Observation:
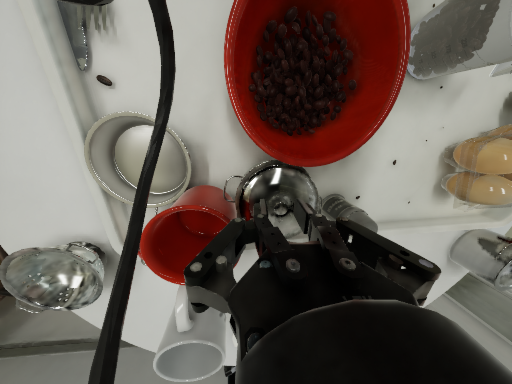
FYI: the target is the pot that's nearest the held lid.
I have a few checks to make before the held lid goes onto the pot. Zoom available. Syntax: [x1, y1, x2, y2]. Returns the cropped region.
[200, 130, 360, 290]
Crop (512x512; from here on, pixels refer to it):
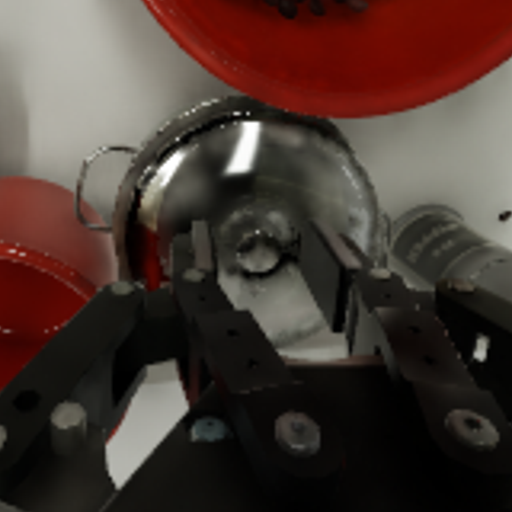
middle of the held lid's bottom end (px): (253, 239)
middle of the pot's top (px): (244, 227)
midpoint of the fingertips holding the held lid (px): (254, 245)
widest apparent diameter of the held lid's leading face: 257 px
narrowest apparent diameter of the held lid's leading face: 237 px
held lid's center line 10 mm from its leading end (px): (258, 249)
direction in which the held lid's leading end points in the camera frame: [-0.04, -0.27, 0.96]
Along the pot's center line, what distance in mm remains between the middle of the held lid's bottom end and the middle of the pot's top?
Hard to tell at this size: probably 0 to 13 mm. A closer look would help.
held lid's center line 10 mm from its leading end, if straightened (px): (261, 251)
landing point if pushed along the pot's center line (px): (248, 231)
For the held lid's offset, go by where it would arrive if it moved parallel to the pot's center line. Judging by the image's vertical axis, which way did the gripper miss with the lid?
Down
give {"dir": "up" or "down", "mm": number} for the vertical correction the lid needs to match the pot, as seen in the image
{"dir": "up", "mm": 2.1}
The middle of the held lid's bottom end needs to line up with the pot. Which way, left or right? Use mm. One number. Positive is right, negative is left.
-1.5
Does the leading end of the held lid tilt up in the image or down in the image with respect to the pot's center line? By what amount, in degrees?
down, 4 deg
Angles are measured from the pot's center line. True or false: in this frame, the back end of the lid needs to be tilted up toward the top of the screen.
False
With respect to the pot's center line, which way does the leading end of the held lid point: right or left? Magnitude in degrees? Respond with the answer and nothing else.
right, 6 deg
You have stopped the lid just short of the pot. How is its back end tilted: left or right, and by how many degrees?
Left, 6°
